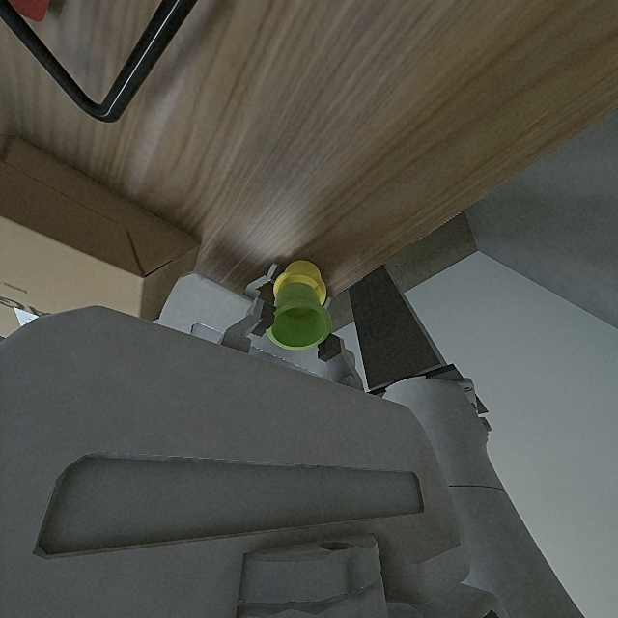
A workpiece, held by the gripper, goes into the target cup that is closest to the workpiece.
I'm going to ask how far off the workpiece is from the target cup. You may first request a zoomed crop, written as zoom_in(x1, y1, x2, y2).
zoom_in(250, 240, 360, 350)
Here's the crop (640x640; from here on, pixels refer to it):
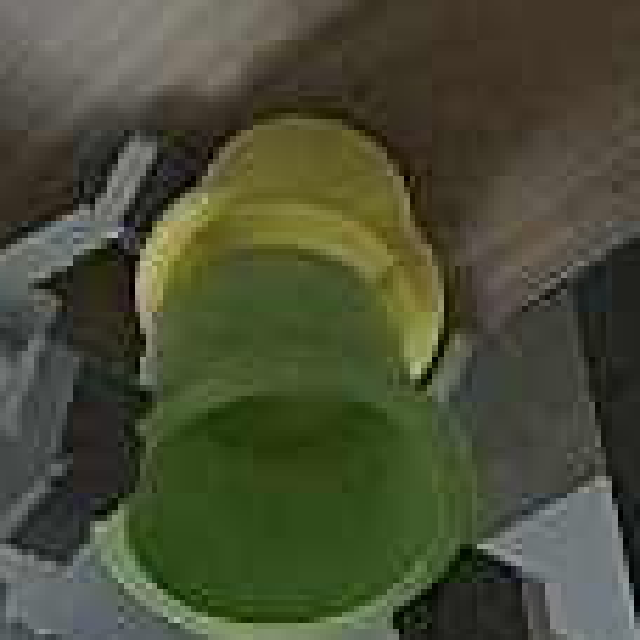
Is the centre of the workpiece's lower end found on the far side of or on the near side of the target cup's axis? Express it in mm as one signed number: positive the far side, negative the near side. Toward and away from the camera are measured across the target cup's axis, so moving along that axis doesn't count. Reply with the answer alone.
-7.0
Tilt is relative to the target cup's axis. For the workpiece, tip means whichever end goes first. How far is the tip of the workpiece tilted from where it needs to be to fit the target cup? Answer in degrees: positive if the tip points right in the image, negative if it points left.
-9°
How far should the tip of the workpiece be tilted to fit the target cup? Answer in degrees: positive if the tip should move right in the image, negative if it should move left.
+9°
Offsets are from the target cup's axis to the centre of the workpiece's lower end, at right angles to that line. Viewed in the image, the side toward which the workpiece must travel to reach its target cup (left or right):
Right
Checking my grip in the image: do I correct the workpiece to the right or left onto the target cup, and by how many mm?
Right, 1.5 mm
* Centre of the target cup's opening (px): (288, 314)
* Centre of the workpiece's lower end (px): (272, 353)
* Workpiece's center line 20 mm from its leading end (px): (279, 434)
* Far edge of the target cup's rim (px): (271, 410)
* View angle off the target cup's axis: 35°
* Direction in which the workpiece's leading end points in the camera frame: [-0.10, -0.61, 0.78]
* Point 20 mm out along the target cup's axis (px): (276, 384)
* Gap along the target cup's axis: 21.2 mm
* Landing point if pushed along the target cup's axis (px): (285, 280)
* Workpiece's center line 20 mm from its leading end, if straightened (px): (257, 436)
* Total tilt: 9°
